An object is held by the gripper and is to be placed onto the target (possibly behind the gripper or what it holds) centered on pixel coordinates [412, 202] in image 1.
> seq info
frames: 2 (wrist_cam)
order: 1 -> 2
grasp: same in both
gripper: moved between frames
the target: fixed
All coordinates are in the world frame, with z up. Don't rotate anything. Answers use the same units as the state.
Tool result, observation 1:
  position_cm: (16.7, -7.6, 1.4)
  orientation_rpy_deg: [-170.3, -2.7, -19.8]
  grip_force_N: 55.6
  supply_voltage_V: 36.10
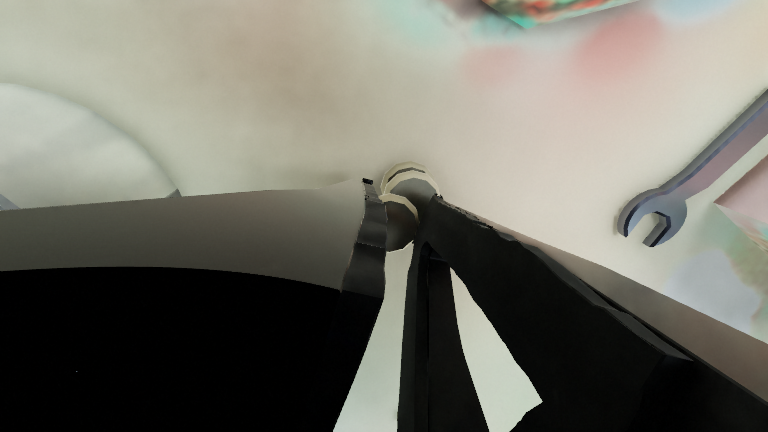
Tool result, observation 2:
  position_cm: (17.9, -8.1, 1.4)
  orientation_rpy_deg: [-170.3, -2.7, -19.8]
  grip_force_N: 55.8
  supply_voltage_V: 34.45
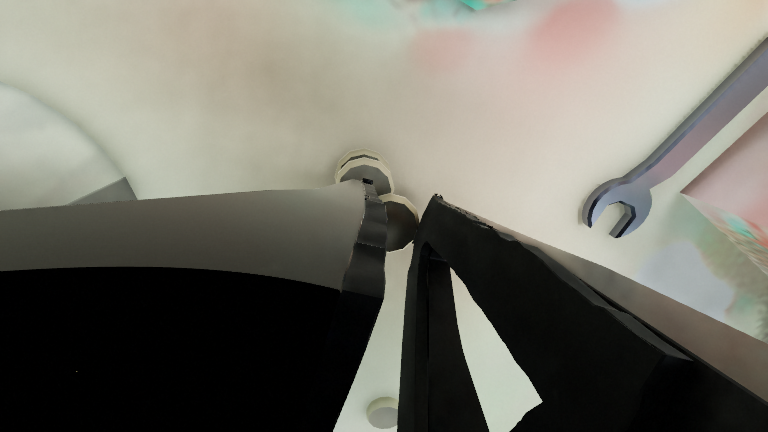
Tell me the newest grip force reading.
55.8 N
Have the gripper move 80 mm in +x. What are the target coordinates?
(25.9, -8.1, 1.4)
